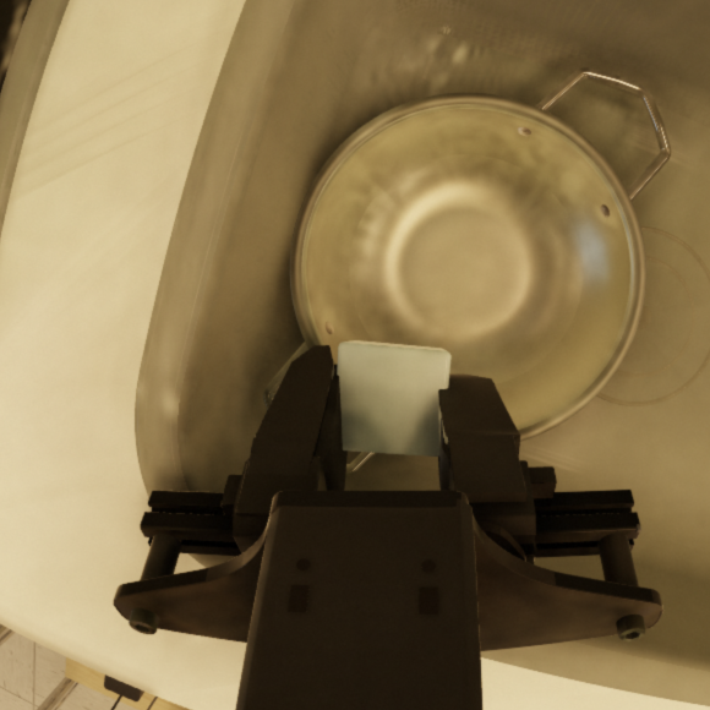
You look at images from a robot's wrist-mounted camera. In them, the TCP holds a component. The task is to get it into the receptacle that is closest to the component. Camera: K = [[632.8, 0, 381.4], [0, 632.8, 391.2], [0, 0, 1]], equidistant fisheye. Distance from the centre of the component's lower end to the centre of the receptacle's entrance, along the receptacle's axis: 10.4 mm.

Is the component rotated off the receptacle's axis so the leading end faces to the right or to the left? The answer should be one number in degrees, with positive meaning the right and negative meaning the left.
-1
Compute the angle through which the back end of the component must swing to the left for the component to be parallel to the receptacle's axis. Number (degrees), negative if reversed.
1
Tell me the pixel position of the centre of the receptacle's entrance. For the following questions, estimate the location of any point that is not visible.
(469, 269)
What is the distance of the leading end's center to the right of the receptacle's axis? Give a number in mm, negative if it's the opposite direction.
-19.3
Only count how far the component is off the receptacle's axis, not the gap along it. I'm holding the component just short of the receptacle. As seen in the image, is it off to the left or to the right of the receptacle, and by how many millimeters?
To the left, 19.3 mm
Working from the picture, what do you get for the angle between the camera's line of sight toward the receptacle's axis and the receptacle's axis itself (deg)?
3
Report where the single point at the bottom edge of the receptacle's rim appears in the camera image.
(466, 436)
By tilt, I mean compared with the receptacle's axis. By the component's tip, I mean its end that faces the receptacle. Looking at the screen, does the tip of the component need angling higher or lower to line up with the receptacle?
Higher
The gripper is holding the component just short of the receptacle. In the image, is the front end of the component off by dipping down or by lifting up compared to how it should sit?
down
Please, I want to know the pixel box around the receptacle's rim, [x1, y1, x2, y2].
[300, 104, 633, 436]
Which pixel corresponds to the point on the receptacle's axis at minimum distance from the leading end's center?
(472, 269)
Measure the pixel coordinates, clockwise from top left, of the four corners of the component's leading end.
(350, 340), (446, 346), (439, 437), (345, 430)
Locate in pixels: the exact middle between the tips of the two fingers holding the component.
(392, 386)
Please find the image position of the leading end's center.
(395, 388)
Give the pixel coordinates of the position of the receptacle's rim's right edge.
(633, 275)
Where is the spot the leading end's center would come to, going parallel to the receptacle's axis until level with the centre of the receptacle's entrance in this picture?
(397, 382)
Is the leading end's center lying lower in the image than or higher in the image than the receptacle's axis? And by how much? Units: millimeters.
30.9 mm lower
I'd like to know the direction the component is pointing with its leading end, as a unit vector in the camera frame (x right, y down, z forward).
[0.06, -0.12, 0.99]
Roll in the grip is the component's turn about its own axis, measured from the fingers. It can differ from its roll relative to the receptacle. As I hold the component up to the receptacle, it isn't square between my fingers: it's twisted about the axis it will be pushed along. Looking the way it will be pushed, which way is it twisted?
Clockwise
